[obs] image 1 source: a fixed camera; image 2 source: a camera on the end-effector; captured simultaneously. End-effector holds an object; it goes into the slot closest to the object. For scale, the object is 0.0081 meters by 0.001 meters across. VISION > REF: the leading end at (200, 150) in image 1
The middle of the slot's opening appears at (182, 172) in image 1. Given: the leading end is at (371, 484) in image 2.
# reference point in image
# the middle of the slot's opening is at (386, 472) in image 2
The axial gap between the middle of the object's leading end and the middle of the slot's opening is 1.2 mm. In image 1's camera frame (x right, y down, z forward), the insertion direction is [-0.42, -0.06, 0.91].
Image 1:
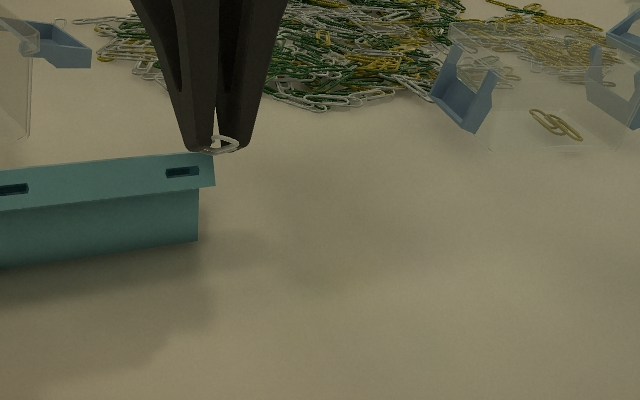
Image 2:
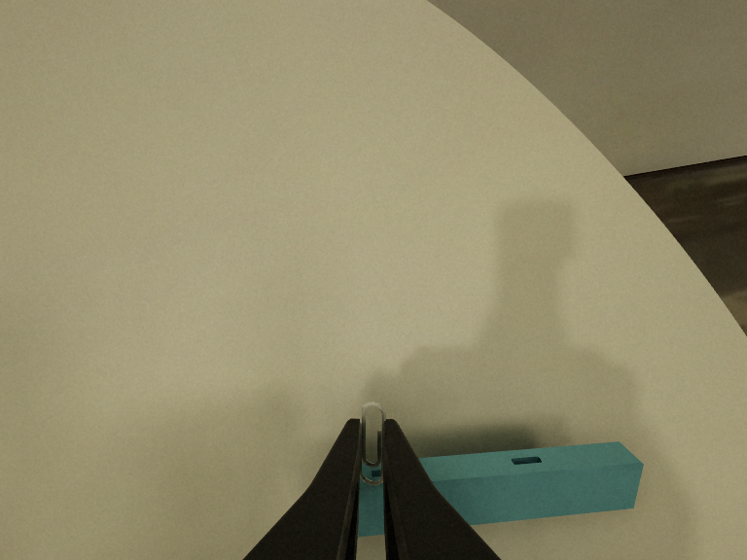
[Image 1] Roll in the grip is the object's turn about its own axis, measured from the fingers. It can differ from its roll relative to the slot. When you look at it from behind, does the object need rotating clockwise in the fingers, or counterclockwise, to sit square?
counterclockwise

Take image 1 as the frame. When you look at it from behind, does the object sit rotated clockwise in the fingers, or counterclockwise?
clockwise
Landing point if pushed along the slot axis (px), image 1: (199, 150)

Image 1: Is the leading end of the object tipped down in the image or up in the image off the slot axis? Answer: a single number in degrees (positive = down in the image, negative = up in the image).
5

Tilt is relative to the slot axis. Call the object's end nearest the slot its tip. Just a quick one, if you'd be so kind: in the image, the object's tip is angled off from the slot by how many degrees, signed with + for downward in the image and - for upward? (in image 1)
+5°
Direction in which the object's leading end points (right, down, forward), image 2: [-0.01, 0.93, 0.35]
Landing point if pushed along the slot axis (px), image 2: (371, 488)

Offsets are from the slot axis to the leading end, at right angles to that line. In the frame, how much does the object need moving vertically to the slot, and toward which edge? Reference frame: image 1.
5.9 mm, toward the bottom edge

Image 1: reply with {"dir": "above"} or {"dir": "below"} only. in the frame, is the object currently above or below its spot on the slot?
{"dir": "above"}

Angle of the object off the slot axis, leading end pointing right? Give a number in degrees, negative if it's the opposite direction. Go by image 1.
0

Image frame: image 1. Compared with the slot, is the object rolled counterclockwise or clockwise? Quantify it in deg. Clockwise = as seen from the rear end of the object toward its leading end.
Clockwise, 24°

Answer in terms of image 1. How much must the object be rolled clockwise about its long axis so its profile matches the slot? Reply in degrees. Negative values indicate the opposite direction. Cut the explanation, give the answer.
-24
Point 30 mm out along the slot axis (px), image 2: (387, 385)
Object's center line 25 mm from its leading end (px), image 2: (371, 414)
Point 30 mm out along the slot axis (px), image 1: (213, 175)
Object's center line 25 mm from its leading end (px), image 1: (227, 142)

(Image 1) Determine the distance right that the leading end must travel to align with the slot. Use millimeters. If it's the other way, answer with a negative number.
-4.9

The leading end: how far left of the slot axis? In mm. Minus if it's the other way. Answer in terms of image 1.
-4.9

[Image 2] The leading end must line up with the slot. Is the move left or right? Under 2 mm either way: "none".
Right
